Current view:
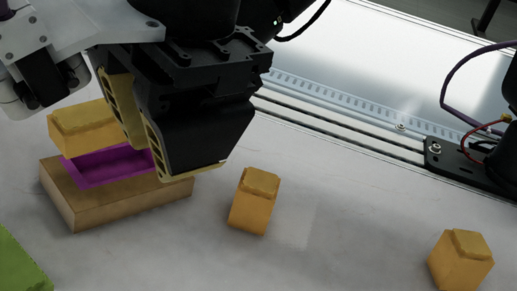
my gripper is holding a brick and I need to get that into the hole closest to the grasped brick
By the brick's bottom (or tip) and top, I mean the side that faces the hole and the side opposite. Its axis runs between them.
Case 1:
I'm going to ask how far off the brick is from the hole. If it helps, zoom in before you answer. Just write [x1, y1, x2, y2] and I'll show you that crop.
[0, 10, 280, 290]
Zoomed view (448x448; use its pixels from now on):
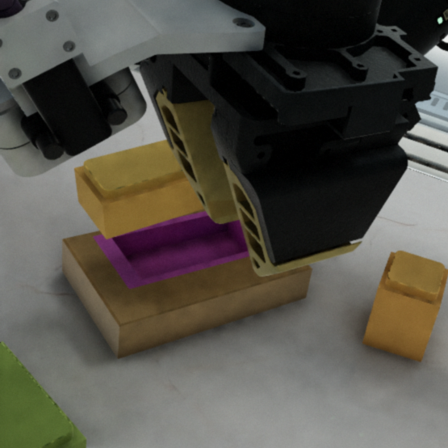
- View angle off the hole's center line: 52 deg
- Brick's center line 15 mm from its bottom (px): (156, 174)

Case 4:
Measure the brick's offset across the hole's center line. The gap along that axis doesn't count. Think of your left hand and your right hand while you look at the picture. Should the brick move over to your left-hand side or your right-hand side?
It should move over to the right-hand side.

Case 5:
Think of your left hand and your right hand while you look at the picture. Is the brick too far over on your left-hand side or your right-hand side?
It's too far over on the left-hand side.
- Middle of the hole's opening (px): (189, 242)

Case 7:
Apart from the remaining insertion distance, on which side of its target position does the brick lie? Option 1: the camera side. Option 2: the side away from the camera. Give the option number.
1
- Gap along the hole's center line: 32.0 mm

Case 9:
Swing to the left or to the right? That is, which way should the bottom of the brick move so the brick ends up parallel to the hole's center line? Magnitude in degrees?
Left, 6 deg

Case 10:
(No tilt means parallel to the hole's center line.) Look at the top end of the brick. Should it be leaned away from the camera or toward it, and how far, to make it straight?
Away from the camera, 2 degrees

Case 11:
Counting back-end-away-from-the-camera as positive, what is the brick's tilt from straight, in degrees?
-2 degrees
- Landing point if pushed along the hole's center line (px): (154, 252)
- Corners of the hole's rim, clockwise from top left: (111, 237), (230, 210), (262, 247), (141, 279)
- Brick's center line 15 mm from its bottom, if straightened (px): (160, 174)
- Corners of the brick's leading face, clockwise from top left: (78, 201), (203, 166), (234, 199), (106, 239)
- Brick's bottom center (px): (158, 200)
